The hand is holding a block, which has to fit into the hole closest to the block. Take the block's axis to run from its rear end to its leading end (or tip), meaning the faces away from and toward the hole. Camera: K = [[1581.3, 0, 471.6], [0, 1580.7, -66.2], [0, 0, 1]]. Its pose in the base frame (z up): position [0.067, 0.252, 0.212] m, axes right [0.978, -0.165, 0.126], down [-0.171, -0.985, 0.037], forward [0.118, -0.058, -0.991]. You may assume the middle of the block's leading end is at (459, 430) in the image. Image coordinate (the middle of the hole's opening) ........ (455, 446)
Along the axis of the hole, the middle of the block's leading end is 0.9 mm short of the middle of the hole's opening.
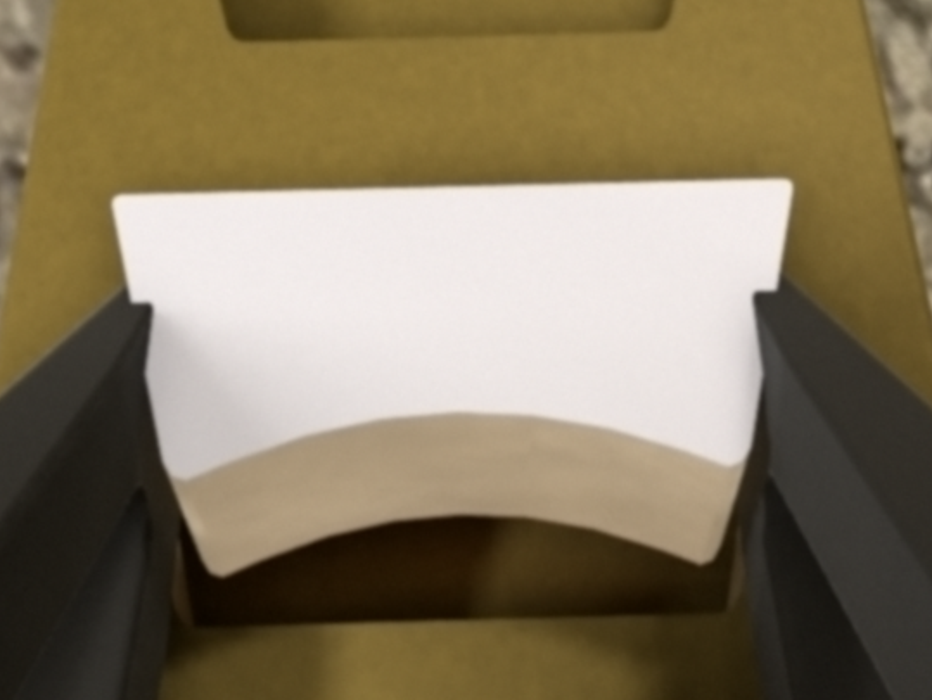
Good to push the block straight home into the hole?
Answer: Yes. It's lined up and straight, so slide it straight in.
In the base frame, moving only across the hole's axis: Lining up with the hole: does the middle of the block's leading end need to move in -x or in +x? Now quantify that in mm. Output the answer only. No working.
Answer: -x, 0.5 mm
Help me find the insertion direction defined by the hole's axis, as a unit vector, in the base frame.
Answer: [0.00, -0.66, -0.75]
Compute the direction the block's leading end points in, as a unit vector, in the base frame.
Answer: [-0.01, -0.68, -0.73]
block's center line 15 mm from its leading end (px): (455, 341)
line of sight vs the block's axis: 23 degrees
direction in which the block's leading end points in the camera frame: [0.01, 0.65, 0.76]
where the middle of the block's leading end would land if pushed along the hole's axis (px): (459, 435)
